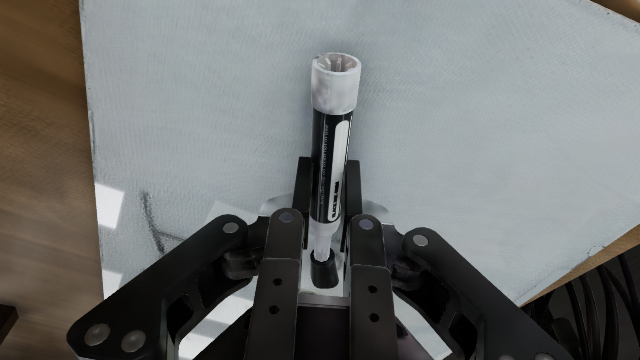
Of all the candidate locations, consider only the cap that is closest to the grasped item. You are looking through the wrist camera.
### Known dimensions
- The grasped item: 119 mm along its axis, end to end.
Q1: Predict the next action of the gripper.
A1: Swing the grasped item's rear end 6 deg left, pivoting on its leading end. Move the grasped item 7.1 mm away from the camera. Then guide it straight in.
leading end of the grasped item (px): (321, 255)
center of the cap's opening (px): (322, 255)
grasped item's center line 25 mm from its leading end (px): (323, 227)
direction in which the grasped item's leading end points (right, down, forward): [-0.04, 0.73, 0.68]
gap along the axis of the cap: 10.0 mm
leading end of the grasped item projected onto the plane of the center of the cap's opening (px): (322, 265)
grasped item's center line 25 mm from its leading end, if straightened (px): (318, 227)
